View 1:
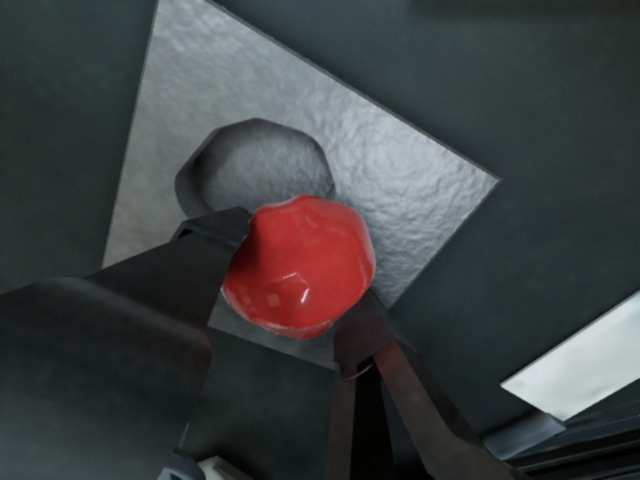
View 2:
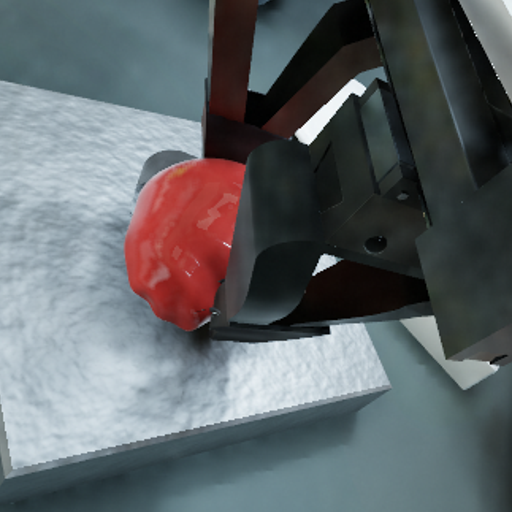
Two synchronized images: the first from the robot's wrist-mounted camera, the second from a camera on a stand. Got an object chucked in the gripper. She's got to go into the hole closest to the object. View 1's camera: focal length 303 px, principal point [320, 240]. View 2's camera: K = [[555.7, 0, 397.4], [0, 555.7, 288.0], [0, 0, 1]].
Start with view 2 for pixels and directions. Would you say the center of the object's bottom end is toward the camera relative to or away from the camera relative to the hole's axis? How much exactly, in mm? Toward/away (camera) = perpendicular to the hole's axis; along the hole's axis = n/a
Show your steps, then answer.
View 2: leading end at [213, 259], hole at [214, 218]
View 1: leading end at [300, 265], hole at [259, 202]
Let g be the gap along the axis, d the offset away from view 2's camera, and s the offset to the right in view 2
s ≈ 6.9 mm
In view 2 it looks -10.0 mm out along the axis: 0.74 g + 0.68 d - 0.02 s = -10.0
In view 1 it looks 14.5 mm out along the axis: 0.44 g - 0.64 d - 0.64 s = 14.5
Solving: g = 8.5 mm, d = -23.7 mm
Final answer: toward, 23.7 mm
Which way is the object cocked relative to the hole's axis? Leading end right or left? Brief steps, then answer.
Leading end at [213, 259]
10 mm back along its center line: [231, 242]
If it were straight, that would be at [229, 239]
The difference has a component of 3.9 px right
At about 3.72 px/mm, that's 3.9 / 3.72 = 1.0 mm
Its back end leans asin(1.0 / 10) = 6° that way, so its leading end points left
Final answer: left
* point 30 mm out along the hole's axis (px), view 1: [239, 247]
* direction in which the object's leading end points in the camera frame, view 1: [-0.10, -0.49, 0.87]
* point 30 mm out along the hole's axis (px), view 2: [258, 158]
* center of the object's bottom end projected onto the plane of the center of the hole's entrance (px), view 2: [201, 275]
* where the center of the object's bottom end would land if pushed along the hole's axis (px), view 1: [301, 252]
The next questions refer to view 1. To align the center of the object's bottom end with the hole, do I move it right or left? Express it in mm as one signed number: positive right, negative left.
-18.9
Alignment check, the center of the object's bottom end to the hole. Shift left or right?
left
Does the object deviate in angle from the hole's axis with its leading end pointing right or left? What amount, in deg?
left, 6°
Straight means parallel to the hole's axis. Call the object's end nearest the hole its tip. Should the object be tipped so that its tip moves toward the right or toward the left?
Its tip should move toward the right.
